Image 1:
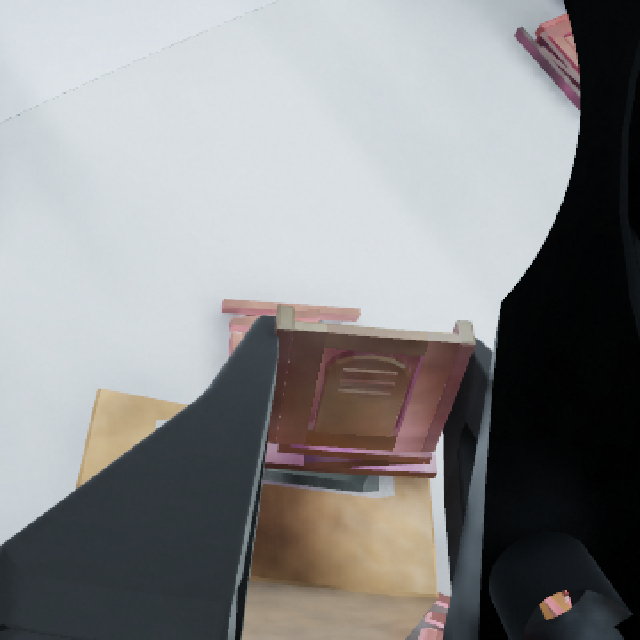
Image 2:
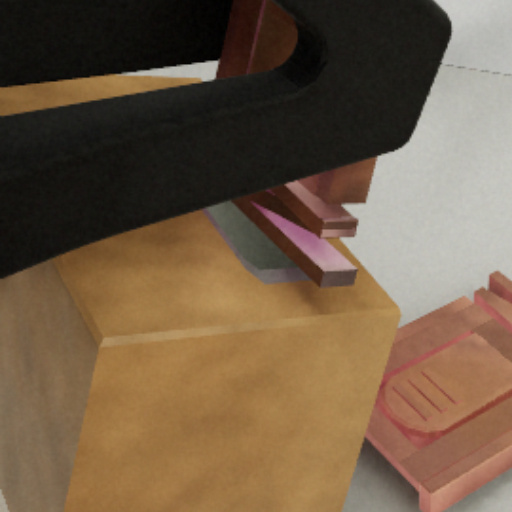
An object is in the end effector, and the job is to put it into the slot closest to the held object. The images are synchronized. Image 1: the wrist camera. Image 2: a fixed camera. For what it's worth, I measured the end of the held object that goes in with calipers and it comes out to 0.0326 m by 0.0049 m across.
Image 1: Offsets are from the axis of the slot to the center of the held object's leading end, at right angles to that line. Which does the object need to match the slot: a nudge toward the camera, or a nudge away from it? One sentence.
It needs a nudge toward the camera.
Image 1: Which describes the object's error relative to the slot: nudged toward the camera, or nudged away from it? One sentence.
It's nudged away from the camera.
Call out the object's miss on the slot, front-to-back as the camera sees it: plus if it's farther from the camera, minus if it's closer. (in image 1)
+2.6 mm
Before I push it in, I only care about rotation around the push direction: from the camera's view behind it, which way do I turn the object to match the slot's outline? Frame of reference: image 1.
Clockwise
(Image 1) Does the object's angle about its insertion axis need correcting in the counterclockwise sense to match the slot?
No.
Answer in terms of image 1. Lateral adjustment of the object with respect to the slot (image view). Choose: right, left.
Left
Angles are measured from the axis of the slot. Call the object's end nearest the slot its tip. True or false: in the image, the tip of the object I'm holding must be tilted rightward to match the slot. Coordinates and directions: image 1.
False
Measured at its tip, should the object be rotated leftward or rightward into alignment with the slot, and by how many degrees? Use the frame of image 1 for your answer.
Leftward, 5°
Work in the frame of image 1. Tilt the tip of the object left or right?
Left
